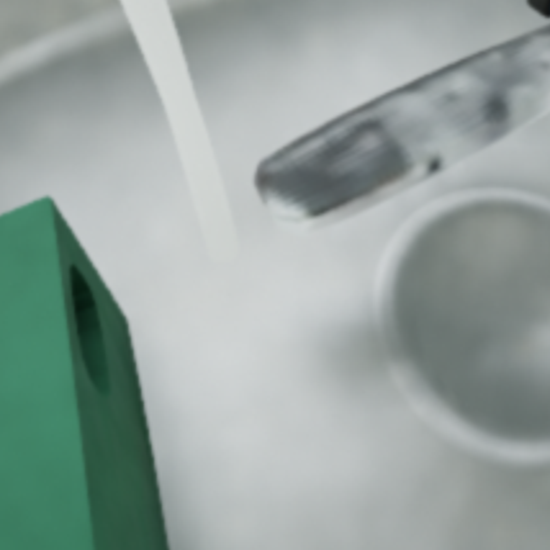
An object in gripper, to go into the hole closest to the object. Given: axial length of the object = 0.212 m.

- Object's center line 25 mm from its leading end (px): x=400, y=137
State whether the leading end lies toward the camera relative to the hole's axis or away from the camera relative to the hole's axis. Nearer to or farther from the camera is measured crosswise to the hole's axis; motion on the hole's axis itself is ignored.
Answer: Away
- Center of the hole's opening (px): x=90, y=329
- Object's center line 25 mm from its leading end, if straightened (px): x=406, y=156
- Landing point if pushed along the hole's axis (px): x=81, y=269
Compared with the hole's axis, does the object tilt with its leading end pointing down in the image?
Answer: Yes
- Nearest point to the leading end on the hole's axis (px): x=293, y=260
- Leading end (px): x=265, y=204
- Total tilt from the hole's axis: 7°
